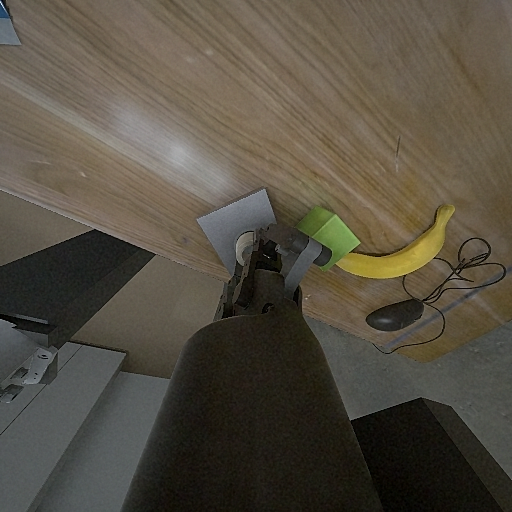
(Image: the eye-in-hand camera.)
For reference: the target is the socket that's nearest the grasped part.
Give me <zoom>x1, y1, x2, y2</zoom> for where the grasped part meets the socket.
<zoom>200, 190, 300, 290</zoom>
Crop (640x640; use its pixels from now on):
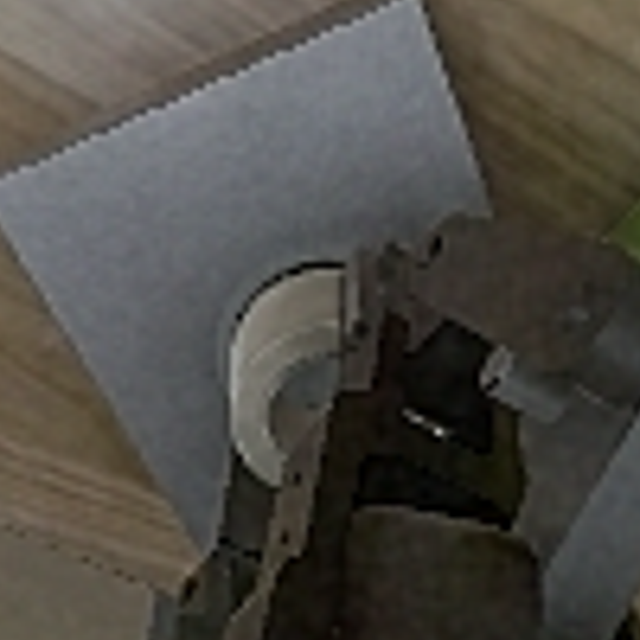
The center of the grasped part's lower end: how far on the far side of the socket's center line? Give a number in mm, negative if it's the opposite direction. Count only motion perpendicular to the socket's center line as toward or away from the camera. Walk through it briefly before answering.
Leading end at (330, 356), socket at (330, 352)
Gap along the axis ≈ 5.6 mm
Pushed straight in, it lands at (329, 344)
Its miss has a component of 8.2 px nearer to the camera
Scale that way ≈ 4.33 px/mm
Offset = 8.2 / 4.33 = 1.9 mm
Final answer: -1.9
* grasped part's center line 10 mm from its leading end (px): (333, 382)
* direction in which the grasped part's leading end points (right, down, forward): [-0.09, -0.56, 0.82]
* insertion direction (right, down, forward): [-0.08, -0.49, 0.87]
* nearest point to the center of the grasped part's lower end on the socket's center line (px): (331, 364)
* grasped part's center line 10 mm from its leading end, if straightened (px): (332, 378)
